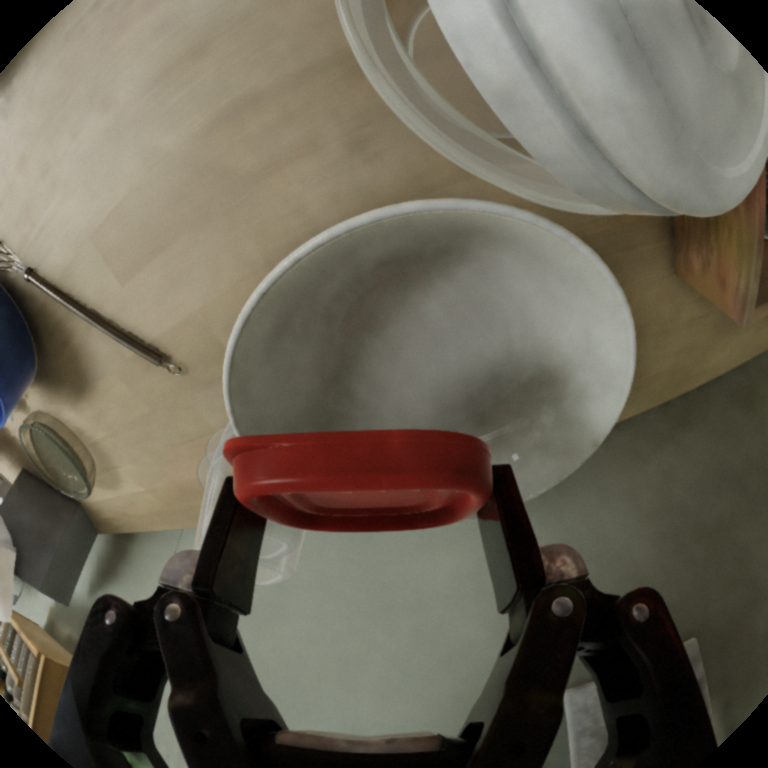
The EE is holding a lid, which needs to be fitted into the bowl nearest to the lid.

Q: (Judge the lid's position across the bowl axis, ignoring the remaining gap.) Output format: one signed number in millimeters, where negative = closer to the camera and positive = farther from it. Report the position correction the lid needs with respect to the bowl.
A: 4
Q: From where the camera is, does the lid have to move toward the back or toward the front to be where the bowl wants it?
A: back
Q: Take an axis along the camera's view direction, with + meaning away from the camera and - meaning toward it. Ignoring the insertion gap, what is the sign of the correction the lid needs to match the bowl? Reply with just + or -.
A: +
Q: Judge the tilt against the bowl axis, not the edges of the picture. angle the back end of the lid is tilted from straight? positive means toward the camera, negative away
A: -18°
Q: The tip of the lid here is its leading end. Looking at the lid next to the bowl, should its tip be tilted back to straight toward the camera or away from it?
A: Its tip should be tilted back away from the camera.
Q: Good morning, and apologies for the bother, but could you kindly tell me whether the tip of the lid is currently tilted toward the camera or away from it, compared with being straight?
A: Toward
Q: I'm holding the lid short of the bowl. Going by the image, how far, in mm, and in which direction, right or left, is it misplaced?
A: 25 mm, left
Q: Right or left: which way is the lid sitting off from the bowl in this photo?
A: left
